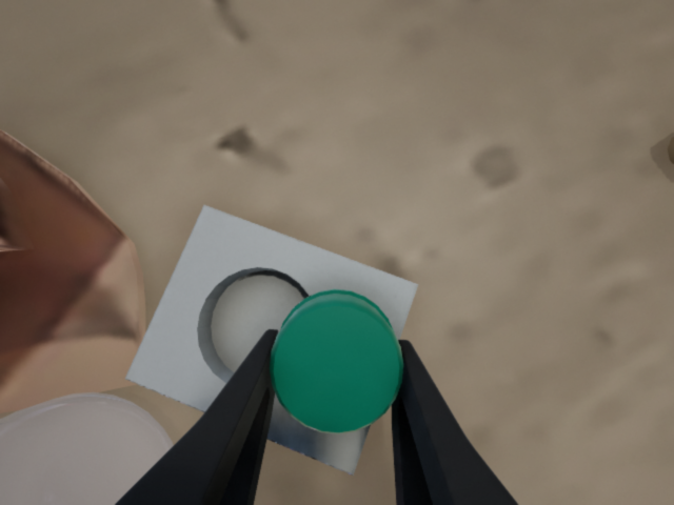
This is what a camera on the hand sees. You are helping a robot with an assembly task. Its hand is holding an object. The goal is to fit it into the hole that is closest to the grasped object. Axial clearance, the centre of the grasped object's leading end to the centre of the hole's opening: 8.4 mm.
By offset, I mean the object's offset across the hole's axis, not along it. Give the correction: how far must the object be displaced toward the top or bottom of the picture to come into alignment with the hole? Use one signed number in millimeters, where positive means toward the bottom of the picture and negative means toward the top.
-5.5 mm
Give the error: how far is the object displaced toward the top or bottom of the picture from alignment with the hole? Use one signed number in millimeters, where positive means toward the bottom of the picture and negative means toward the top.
+5.5 mm
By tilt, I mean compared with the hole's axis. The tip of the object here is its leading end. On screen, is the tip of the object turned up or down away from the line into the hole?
up
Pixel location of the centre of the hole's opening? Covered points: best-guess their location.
(257, 327)
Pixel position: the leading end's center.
(336, 347)
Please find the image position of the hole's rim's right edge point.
(317, 327)
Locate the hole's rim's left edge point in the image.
(197, 327)
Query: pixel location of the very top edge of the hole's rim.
(259, 267)
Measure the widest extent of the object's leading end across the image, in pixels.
118 px
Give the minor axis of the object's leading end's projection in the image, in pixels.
117 px
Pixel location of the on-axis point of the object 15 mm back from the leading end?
(336, 363)
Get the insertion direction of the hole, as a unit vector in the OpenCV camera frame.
[0.02, 0.15, 0.99]
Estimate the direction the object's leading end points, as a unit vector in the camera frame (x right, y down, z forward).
[0.00, 0.02, 1.00]
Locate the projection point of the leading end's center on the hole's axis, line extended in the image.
(249, 329)
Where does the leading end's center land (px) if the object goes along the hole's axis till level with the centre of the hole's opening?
(337, 343)
